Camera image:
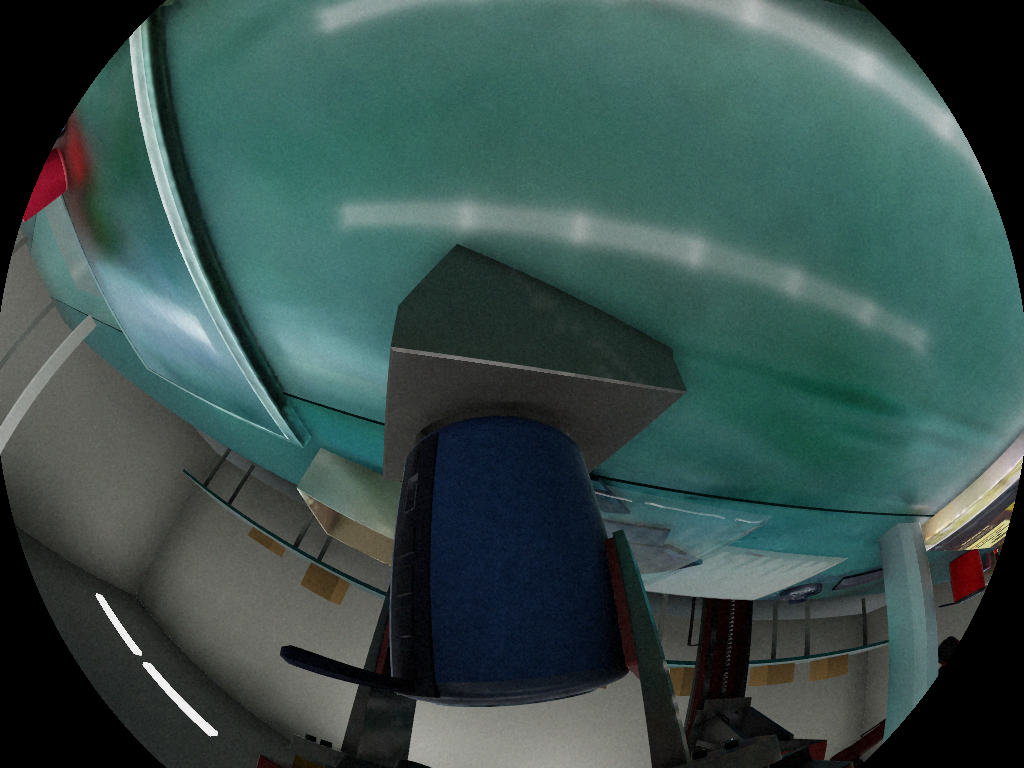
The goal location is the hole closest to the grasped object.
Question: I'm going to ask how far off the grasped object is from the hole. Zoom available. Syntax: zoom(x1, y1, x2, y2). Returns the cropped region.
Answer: zoom(270, 220, 800, 750)
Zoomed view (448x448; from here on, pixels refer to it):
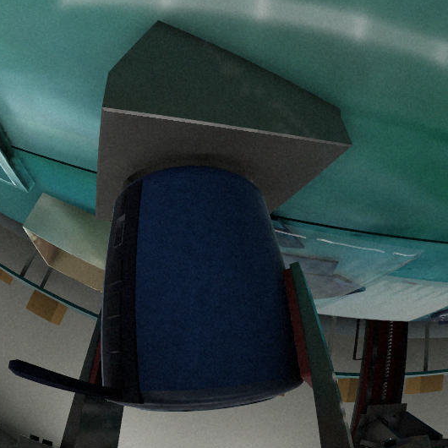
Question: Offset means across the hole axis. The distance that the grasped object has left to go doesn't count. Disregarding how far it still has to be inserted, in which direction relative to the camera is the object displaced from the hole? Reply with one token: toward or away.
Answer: toward
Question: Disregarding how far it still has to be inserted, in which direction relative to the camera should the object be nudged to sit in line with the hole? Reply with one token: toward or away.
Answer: away
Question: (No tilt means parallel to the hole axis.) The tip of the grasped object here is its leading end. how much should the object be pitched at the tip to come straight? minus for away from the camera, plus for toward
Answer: +12°
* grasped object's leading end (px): [189, 214]
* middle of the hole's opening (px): [187, 194]
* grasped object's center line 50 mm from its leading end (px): [197, 313]
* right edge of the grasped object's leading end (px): [263, 208]
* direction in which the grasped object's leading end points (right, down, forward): [-0.09, -0.67, 0.74]
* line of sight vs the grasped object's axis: 57 degrees
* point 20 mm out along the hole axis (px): [189, 227]
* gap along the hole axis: 2.0 cm
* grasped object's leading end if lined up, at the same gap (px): [189, 226]
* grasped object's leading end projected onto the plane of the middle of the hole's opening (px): [187, 179]
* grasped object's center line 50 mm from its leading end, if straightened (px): [197, 316]
